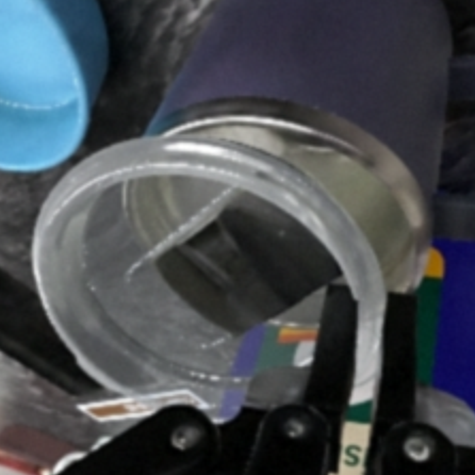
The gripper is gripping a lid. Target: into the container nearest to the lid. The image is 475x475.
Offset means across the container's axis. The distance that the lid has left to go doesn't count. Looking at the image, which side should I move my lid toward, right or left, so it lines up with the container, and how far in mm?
Right, 11 mm
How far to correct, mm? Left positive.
-11 mm
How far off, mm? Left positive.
11 mm
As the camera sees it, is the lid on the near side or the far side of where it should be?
the near side
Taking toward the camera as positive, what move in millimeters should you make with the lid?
-4 mm
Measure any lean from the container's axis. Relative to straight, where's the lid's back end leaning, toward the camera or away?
It's leaning toward the camera.
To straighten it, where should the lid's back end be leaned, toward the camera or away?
It should be leaned away from the camera.
